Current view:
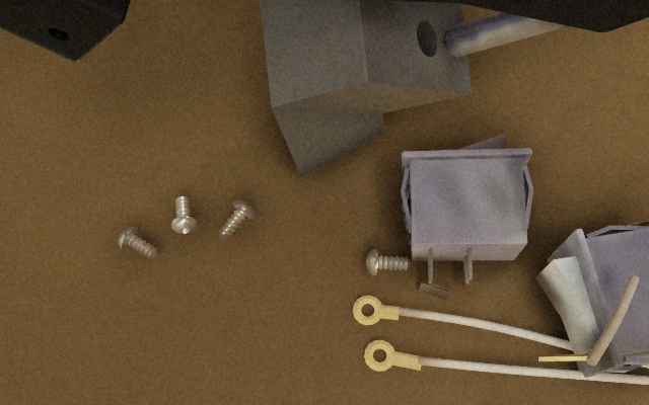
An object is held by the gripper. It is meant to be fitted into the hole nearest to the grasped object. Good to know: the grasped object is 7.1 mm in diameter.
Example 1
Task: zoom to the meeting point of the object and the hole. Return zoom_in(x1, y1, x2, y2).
zoom_in(380, 0, 560, 180)
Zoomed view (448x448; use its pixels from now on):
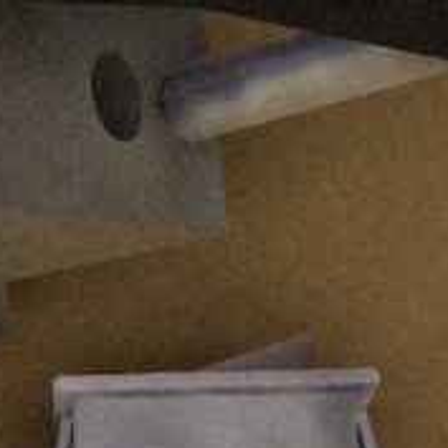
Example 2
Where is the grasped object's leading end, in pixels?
[175, 106]
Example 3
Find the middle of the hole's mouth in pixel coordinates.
[117, 96]
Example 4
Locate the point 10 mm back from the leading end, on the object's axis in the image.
[273, 77]
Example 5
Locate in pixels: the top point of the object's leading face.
[166, 67]
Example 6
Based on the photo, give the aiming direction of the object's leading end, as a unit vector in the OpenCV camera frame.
[-0.75, 0.10, 0.65]
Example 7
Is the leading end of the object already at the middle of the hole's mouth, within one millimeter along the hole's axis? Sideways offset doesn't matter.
yes
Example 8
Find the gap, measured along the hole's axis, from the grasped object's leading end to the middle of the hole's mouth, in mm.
0.4
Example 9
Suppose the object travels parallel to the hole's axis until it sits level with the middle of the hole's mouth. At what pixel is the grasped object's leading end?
[171, 107]
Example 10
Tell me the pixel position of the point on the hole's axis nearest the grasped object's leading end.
[121, 95]
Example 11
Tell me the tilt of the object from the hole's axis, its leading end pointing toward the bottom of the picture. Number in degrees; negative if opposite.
0
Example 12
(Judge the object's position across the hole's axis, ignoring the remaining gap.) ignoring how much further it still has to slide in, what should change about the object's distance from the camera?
make it closer
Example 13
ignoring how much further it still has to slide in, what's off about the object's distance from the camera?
it's too far
